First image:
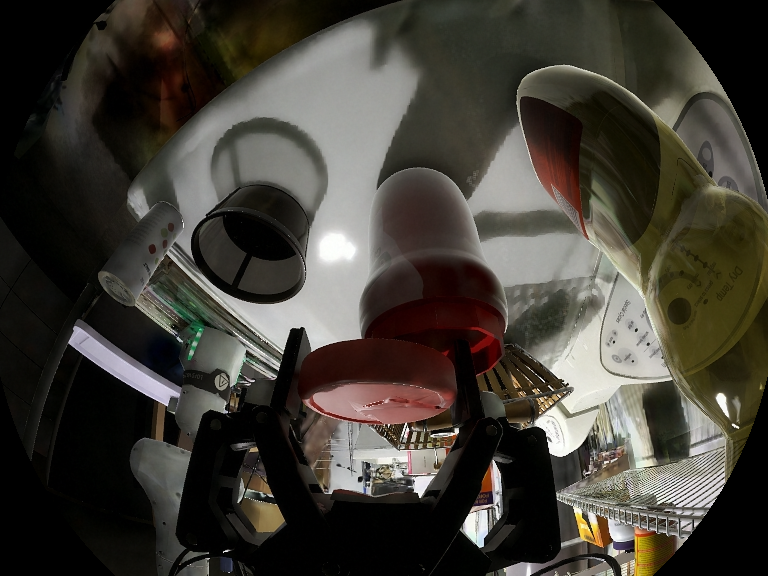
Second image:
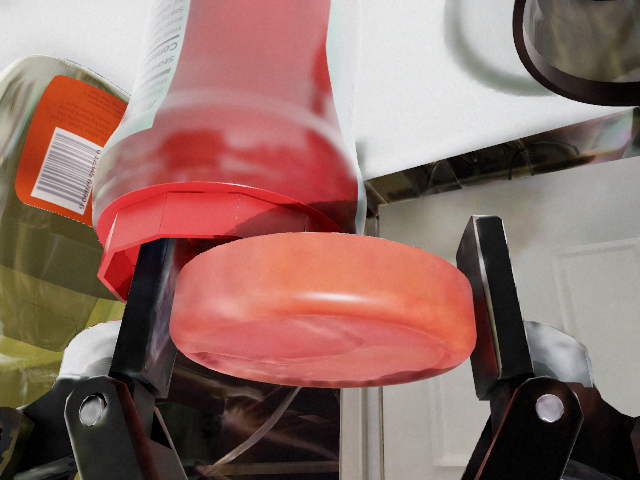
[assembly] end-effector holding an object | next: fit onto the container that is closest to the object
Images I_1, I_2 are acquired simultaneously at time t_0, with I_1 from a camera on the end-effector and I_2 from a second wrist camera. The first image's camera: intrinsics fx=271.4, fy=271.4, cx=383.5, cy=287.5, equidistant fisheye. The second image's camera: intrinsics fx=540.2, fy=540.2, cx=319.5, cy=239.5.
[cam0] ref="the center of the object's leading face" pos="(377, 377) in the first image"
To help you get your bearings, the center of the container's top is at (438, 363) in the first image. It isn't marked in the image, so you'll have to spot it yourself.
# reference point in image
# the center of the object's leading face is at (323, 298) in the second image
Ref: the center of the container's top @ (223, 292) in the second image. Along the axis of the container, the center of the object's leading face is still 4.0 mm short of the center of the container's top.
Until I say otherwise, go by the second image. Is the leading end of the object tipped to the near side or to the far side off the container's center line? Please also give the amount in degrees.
near side, 1 deg
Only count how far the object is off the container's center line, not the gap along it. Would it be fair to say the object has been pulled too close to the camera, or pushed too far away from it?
pulled
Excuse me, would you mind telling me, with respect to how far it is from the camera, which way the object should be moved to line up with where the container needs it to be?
Farther from the camera
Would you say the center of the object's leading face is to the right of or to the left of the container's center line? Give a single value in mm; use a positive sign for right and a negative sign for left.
23.7
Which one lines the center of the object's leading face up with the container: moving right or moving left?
left
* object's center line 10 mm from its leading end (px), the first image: (377, 399)
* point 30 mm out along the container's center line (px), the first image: (444, 432)
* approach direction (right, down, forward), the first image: [0.01, -0.75, 0.66]
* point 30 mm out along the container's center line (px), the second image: (205, 419)
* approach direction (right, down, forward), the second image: [0.04, -0.88, 0.48]
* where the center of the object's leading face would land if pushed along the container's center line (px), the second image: (324, 282)
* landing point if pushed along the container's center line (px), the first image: (377, 368)
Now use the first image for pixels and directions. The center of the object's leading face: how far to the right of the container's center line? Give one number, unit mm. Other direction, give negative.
-25.9
